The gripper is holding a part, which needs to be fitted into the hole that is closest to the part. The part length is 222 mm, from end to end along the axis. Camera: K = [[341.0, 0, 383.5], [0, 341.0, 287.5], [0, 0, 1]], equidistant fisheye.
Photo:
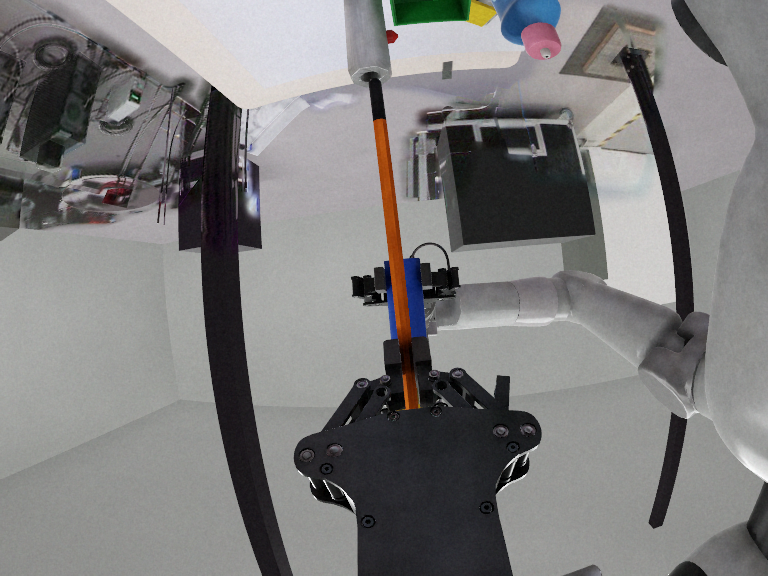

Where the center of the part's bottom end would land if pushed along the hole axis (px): (373, 75)

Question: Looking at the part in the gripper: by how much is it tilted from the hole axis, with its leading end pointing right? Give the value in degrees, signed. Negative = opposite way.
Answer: -1.1
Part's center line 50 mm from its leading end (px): (384, 159)
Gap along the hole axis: 0.30 cm
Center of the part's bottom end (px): (374, 79)

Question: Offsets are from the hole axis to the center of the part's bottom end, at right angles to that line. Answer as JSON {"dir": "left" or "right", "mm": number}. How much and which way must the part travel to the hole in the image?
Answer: {"dir": "left", "mm": 1.8}

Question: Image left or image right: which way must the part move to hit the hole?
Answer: Image left

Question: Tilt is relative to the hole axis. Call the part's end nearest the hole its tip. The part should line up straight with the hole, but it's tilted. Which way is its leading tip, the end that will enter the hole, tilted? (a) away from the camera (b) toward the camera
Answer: b

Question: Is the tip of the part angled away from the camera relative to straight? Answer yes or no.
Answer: no
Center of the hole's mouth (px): (370, 77)
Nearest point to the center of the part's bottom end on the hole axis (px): (371, 81)

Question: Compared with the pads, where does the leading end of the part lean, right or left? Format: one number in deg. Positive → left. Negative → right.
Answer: 0.0
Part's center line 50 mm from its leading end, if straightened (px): (382, 158)
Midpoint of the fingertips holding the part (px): (406, 350)
